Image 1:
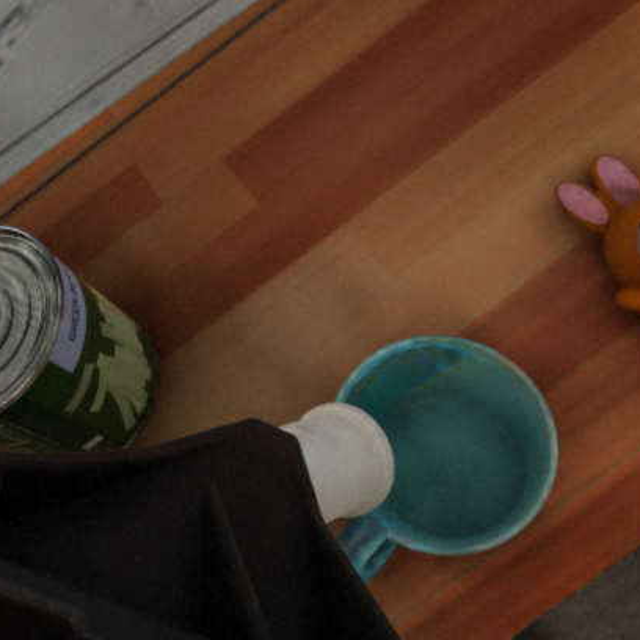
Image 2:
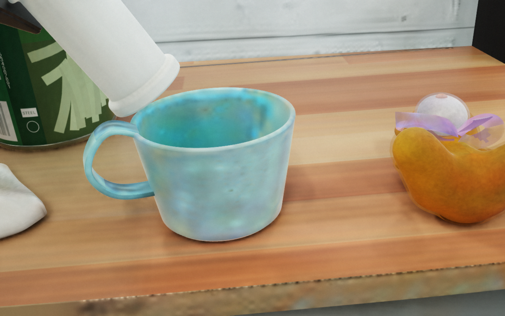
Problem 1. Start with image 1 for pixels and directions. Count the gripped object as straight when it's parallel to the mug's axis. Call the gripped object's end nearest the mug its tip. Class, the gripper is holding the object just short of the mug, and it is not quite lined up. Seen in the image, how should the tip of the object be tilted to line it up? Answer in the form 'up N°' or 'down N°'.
down 20°
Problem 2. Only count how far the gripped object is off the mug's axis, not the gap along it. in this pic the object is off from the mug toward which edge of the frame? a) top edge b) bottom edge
b
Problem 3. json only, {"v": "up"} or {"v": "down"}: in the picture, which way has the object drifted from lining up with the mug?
{"v": "down"}
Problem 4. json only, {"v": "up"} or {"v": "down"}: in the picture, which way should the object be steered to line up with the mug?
{"v": "up"}
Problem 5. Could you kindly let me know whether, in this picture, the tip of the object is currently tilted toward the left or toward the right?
The tip is tilted toward the right.
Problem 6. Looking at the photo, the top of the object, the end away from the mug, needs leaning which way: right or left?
right
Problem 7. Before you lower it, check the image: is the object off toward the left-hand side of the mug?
Yes
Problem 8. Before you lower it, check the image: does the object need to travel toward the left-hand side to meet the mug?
No
